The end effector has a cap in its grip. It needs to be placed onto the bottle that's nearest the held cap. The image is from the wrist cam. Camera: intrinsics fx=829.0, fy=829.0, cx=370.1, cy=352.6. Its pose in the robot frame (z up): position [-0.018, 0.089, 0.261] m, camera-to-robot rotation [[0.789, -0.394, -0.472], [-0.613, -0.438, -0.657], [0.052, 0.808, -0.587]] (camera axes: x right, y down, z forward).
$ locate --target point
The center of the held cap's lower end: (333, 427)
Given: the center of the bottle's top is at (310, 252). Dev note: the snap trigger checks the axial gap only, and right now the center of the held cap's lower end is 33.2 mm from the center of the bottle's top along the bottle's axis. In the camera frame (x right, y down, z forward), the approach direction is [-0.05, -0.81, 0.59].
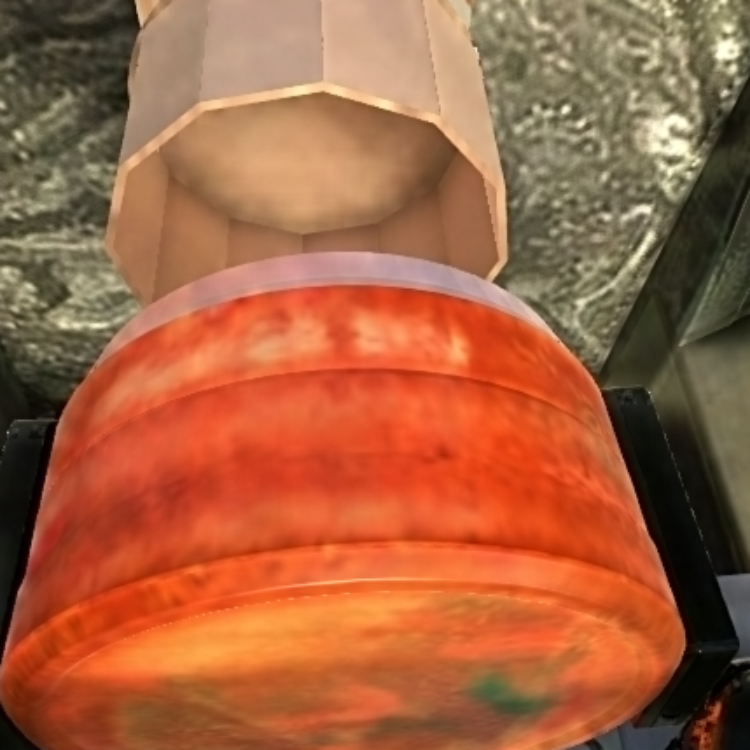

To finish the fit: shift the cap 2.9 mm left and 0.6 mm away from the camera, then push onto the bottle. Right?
Not yet. Tilt the cap's rear end 3.6° away from the camera, pivoting on its leading end. Then make that move, and push it straight on.
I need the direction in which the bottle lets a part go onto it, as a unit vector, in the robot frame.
[0.00, 0.00, -1.00]
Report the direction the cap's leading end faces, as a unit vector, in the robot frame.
[-0.06, -0.04, -1.00]
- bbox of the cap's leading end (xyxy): [84, 248, 574, 540]
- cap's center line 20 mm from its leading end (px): (341, 561)
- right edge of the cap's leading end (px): (571, 416)
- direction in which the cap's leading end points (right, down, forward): [-0.07, -0.77, 0.64]
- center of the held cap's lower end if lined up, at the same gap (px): (313, 429)
